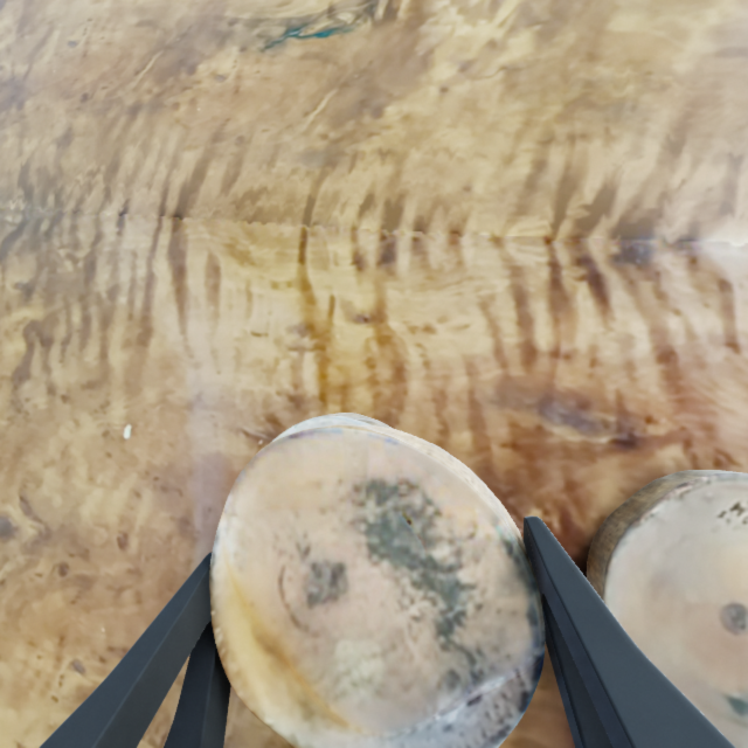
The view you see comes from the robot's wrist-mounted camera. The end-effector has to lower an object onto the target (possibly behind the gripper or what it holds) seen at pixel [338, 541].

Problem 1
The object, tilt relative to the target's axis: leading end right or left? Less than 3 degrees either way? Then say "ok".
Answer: left
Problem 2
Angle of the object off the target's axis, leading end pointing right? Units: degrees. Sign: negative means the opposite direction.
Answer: -5.3
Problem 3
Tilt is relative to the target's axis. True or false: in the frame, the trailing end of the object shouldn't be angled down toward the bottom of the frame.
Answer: True
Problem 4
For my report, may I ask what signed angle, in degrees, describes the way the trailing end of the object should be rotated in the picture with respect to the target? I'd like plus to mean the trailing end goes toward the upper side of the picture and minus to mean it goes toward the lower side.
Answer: +1.9°
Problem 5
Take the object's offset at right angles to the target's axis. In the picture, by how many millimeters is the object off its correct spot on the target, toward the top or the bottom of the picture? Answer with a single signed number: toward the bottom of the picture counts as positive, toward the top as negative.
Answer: +2 mm
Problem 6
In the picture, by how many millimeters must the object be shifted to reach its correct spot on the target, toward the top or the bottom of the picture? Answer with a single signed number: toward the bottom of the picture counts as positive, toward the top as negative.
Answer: -2 mm
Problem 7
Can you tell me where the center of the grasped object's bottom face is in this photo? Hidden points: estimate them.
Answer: (384, 558)
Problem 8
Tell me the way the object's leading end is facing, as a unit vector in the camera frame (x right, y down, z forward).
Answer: [0.14, 0.13, 0.98]
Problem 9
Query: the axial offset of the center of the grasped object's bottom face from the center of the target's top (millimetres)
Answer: 9
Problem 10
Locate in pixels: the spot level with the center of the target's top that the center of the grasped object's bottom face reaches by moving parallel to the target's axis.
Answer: (390, 551)
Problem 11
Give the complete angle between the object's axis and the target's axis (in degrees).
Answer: 5.6
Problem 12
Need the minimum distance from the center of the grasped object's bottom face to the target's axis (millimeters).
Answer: 16
